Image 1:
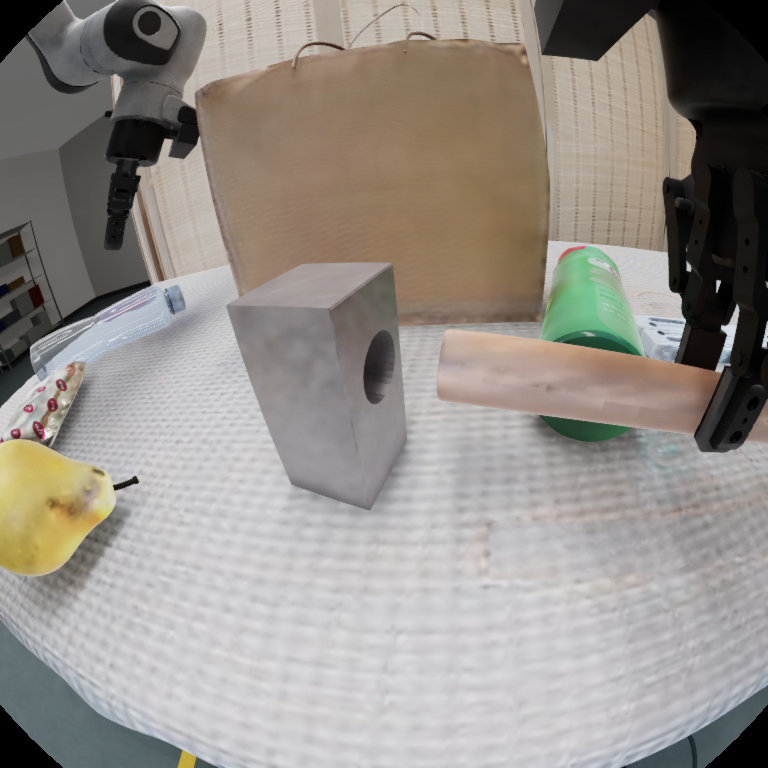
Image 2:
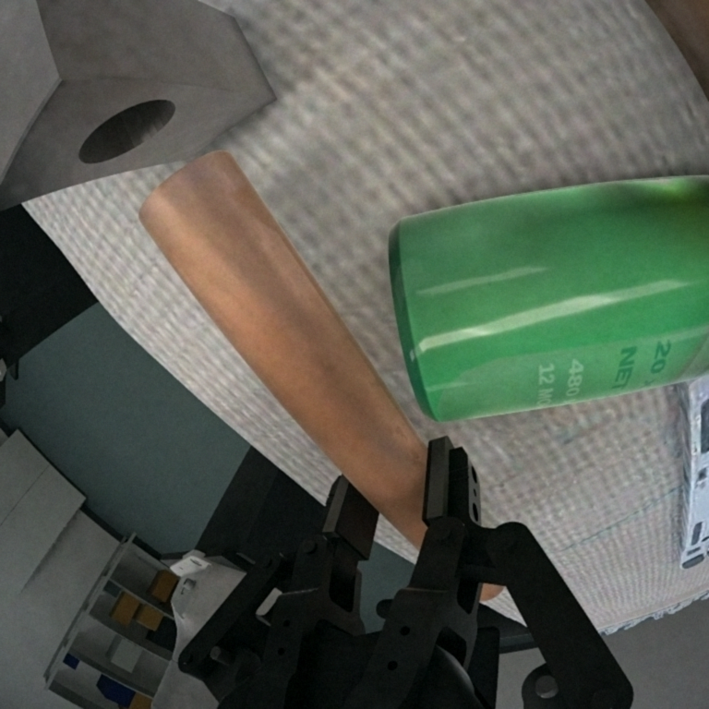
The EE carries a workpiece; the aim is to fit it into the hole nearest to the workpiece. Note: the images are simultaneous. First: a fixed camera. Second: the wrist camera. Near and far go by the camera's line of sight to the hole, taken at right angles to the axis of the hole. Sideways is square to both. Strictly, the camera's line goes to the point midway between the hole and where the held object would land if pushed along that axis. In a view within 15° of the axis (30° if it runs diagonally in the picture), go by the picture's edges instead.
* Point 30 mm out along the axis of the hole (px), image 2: x=169, y=220
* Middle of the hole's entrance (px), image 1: x=380, y=367
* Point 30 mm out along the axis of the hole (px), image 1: x=453, y=377
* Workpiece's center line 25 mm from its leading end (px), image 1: x=503, y=372
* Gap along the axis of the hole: 23.1 mm
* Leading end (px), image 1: x=441, y=364
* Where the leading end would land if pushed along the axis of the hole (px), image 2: x=148, y=113
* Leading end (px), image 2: x=181, y=181
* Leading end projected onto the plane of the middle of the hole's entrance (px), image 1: x=389, y=357
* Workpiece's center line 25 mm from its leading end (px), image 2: x=233, y=255
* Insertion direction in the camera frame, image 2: [-0.40, -0.81, -0.42]
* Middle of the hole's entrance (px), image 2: x=127, y=132
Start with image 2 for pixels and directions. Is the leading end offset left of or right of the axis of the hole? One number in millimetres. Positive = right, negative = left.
7.5
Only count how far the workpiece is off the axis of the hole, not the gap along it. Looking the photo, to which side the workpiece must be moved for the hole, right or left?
Left
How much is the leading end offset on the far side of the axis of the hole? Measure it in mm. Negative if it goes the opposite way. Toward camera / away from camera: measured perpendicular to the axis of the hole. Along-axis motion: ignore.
-5.3
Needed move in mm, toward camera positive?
-5.3 mm
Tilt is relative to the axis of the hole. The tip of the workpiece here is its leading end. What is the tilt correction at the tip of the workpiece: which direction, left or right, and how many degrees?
Right, 7°
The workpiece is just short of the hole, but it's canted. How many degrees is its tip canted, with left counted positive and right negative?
+7°
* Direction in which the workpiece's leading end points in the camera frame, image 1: [-0.96, -0.13, 0.26]
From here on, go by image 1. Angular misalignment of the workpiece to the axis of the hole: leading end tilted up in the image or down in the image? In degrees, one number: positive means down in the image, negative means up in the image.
1
